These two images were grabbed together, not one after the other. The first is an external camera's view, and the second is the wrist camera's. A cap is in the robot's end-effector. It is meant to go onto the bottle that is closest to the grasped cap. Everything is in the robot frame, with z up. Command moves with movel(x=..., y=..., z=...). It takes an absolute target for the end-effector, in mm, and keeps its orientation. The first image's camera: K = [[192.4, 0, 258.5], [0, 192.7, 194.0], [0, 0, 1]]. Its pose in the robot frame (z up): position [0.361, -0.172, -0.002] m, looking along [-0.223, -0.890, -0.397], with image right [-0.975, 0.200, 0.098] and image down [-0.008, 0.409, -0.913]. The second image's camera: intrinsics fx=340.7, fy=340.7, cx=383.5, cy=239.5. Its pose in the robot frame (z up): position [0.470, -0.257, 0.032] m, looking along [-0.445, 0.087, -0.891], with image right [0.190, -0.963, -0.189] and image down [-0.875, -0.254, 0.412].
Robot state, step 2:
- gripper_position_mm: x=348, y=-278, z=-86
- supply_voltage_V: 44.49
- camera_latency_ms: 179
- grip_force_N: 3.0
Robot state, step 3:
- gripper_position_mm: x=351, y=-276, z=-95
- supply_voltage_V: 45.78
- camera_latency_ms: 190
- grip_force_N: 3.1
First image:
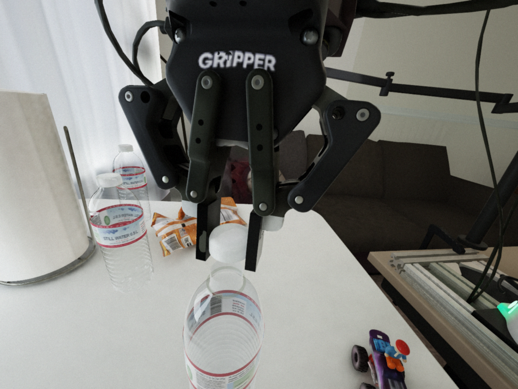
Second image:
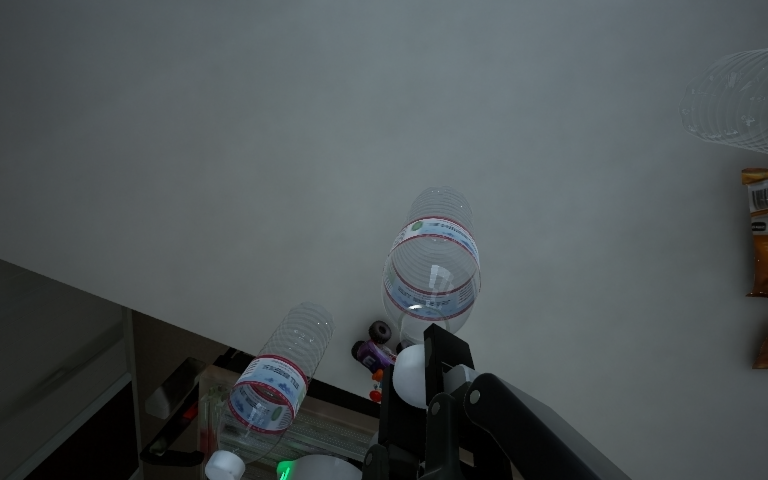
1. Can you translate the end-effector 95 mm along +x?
movel(x=446, y=-276, z=-95)
